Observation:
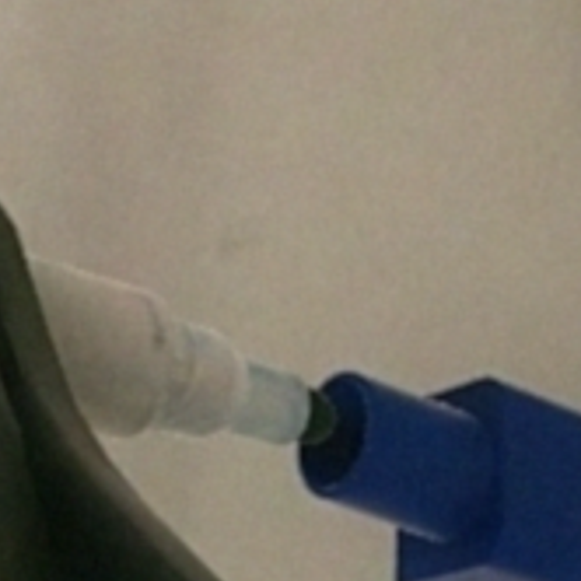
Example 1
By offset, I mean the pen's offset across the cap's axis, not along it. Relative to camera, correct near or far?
Far
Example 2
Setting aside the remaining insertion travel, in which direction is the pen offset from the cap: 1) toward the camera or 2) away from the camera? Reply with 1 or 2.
1
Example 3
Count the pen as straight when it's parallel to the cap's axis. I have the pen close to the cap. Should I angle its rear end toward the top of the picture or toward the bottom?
Top
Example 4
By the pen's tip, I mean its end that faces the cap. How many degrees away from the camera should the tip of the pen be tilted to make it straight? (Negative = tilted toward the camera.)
-4°
